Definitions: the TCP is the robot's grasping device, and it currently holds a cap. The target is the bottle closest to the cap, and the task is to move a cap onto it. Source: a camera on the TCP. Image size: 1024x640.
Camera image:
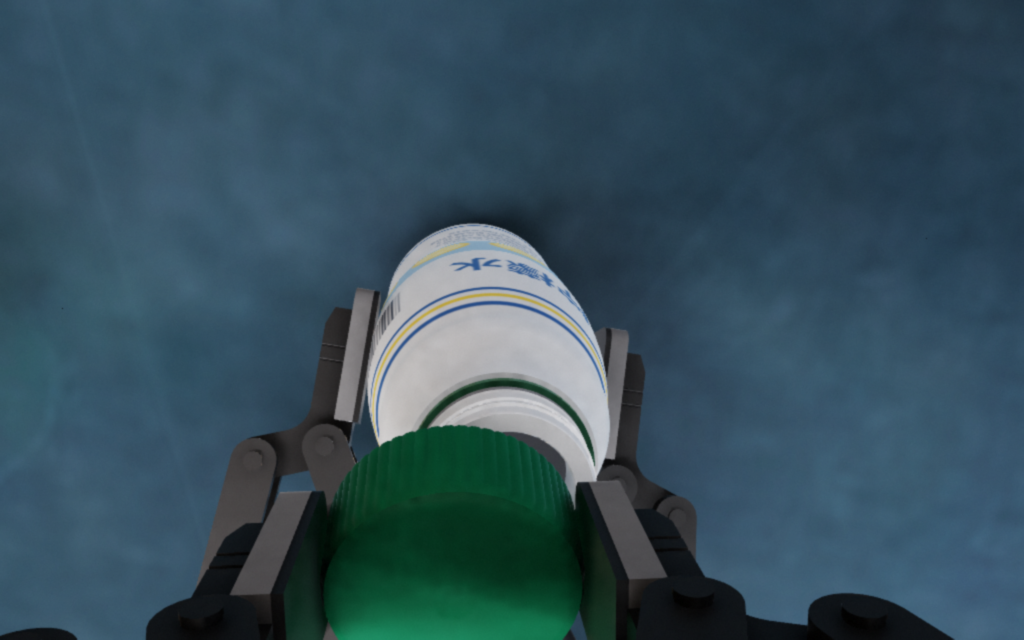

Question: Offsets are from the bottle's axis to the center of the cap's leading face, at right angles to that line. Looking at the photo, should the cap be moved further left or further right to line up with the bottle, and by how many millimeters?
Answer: Further right, 10.2 mm
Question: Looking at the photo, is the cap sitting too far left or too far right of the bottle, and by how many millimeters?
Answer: Too far left, 10.2 mm
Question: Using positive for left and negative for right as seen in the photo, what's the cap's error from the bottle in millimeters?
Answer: +10.2 mm
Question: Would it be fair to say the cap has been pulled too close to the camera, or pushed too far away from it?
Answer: pulled
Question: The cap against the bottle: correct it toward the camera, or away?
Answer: away
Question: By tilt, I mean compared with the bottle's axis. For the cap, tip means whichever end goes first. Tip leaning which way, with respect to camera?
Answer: Toward the camera.
